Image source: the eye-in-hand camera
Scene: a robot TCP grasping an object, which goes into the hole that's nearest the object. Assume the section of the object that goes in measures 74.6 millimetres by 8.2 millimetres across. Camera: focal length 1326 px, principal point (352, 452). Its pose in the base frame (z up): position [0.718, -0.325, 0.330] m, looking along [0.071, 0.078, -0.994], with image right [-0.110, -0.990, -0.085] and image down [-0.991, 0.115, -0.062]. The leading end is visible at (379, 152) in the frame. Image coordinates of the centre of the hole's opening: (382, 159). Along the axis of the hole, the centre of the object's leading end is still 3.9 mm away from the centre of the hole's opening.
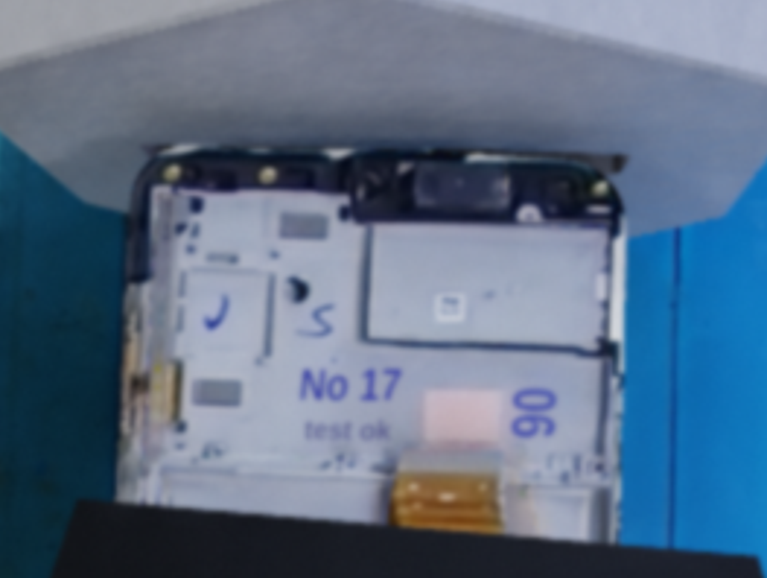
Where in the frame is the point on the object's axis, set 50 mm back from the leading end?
(364, 481)
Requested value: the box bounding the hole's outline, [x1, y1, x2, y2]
[140, 145, 629, 173]
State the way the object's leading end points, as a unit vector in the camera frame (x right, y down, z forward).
[0.04, -1.00, 0.05]
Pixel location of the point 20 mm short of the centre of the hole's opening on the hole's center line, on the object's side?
(377, 279)
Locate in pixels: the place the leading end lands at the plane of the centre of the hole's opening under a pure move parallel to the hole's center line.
(380, 127)
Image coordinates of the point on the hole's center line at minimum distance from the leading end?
(381, 182)
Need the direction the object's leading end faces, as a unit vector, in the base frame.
[0.99, -0.16, 0.00]
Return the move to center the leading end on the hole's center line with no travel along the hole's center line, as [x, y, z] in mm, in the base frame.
[0.1, 0.7, -16.9]
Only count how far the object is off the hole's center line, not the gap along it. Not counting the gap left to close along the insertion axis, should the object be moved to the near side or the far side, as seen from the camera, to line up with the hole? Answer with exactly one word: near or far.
far
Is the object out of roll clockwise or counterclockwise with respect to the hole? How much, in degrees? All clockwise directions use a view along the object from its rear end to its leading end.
clockwise, 5°
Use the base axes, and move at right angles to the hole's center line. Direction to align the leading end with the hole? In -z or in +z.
-z
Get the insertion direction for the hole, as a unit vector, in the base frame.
[0.99, -0.16, 0.00]
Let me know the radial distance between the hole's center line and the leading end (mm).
17 mm
